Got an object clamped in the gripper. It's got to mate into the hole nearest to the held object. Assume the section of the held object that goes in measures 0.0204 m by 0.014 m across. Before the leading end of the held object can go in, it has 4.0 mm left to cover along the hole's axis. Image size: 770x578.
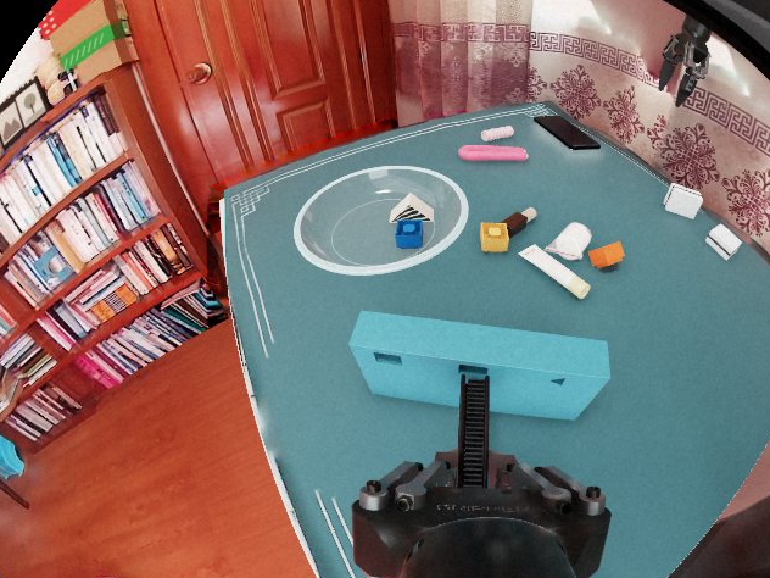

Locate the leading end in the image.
x=474, y=378
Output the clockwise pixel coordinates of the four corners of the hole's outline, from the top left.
x=458, y=364, x=488, y=368, x=486, y=377, x=458, y=373
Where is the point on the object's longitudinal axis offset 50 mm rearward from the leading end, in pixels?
x=472, y=444
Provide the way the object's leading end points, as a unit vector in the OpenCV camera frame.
[0.07, -0.83, 0.56]
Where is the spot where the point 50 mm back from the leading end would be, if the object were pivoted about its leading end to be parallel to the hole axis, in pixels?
x=465, y=444
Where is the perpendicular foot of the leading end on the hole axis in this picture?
x=472, y=375
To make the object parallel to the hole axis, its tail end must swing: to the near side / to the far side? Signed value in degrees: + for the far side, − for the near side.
0
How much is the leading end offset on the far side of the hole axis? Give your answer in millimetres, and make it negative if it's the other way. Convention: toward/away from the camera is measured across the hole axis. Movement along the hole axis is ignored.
3.8
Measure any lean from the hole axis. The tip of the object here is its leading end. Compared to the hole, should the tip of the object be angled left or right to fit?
Right.
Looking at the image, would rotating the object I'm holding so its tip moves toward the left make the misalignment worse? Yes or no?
Yes
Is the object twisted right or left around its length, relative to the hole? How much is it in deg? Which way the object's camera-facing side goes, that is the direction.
Right, 1 degree
